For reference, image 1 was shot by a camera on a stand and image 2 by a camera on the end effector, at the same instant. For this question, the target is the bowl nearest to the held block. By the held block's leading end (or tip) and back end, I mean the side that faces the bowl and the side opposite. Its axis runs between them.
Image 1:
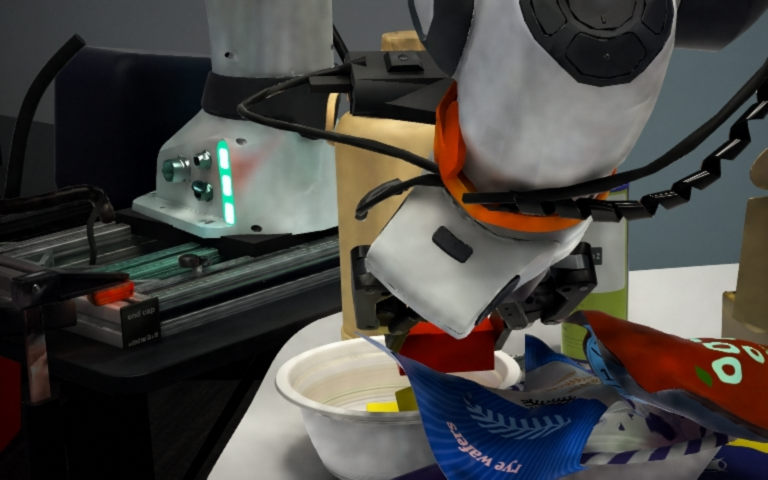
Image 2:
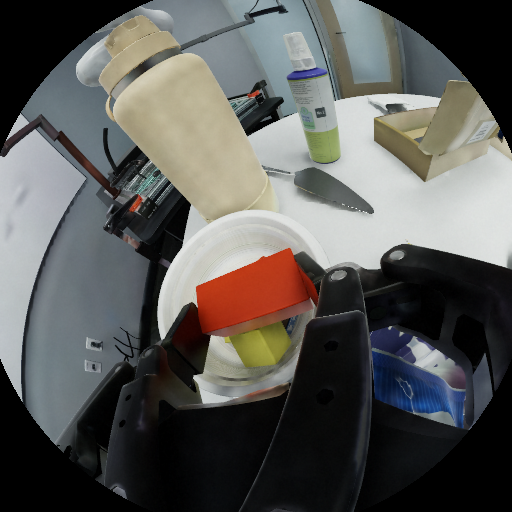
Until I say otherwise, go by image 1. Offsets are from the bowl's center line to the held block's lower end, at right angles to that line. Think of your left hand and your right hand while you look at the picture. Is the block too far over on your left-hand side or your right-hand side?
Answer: It's too far over on the right-hand side.

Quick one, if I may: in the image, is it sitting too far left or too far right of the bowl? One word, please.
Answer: right

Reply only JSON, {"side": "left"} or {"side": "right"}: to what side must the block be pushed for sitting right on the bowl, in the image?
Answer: {"side": "left"}

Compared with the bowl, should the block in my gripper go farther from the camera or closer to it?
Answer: It should go farther from the camera.
